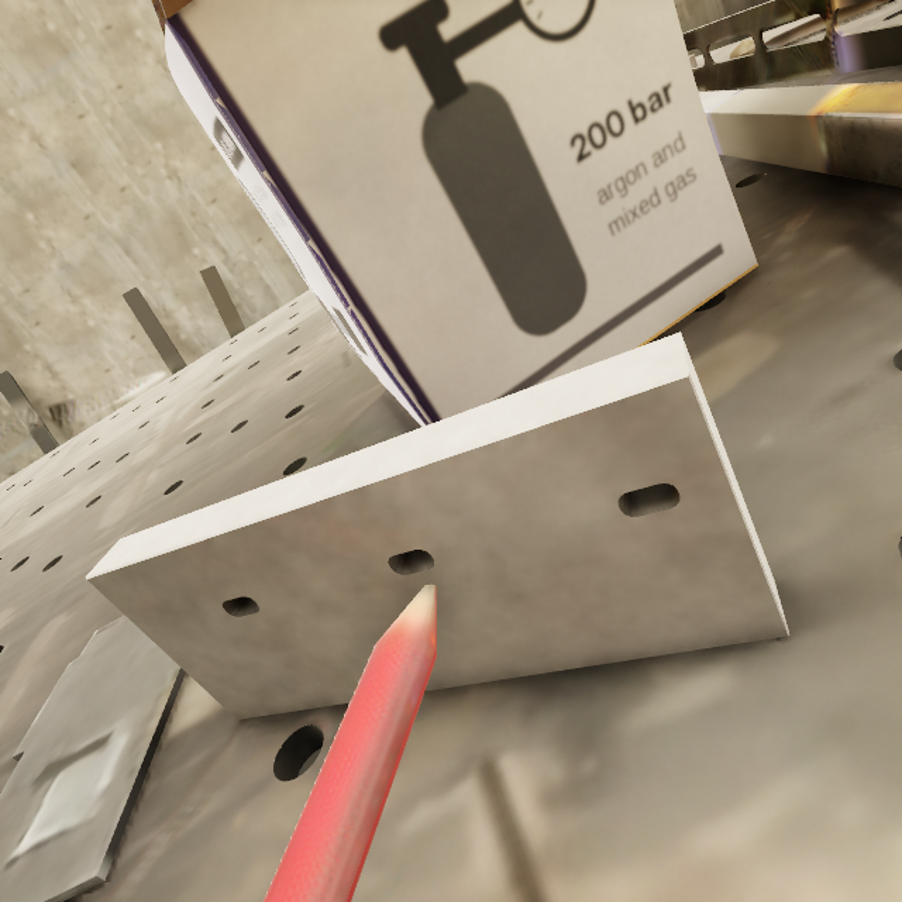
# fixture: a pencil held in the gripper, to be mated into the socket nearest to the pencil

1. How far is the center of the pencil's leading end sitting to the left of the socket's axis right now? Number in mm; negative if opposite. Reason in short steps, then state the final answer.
Leading end at (430, 586), socket at (411, 562)
Gap along the axis ≈ 8.4 mm
Pushed straight in, it lands at (439, 557)
Its miss has a component of 25.1 px right
Scale that way ≈ 4.7 px/mm
Offset = 25.1 / 4.7 = 5.3 mm
Answer: -5.3
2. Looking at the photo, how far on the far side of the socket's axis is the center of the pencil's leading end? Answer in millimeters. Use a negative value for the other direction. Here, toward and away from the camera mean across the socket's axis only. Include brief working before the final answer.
Leading end at (430, 586), socket at (411, 562)
Gap along the axis ≈ 8.4 mm
Pushed straight in, it lands at (439, 557)
Its miss has a component of 14.1 px to the near side
Scale that way ≈ 3.23 px/mm
Offset = 14.1 / 3.23 = 4.4 mm
Answer: -4.4
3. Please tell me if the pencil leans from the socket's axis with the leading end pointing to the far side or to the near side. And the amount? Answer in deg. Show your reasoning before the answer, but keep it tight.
Leading end at (430, 586)
30 mm back along its center line: (373, 730)
If it were straight, that would be at (387, 725)
The difference has a component of 11.7 px to the far side
At about 3.17 px/mm, that's 11.7 / 3.17 = 3.7 mm
Its back end leans asin(3.7 / 30) = 7° that way, so its leading end points to the near side
Answer: 7° to the near side
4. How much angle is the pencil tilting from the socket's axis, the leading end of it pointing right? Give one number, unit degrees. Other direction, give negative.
4
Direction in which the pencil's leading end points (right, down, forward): [0.29, -0.64, 0.71]
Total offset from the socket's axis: 6.9 mm
